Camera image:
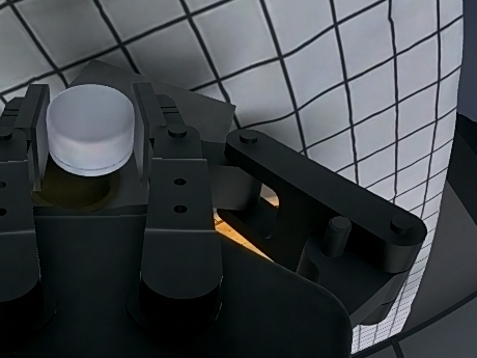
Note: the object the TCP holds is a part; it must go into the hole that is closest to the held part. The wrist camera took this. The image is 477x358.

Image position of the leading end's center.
(90, 144)
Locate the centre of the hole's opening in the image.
(70, 173)
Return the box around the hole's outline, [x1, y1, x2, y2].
[27, 143, 113, 208]
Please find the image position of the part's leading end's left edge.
(48, 141)
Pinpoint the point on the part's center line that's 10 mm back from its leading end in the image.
(90, 124)
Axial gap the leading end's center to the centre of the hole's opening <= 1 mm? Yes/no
No
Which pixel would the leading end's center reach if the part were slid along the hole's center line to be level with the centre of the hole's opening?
(87, 171)
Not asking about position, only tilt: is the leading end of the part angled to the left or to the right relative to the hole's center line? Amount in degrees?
6° right
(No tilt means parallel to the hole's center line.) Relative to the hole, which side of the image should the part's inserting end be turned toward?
Left
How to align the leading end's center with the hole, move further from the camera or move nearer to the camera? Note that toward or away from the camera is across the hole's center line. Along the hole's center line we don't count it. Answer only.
Nearer
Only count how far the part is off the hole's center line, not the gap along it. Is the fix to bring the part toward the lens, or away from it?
Toward the lens, 2.1 mm.
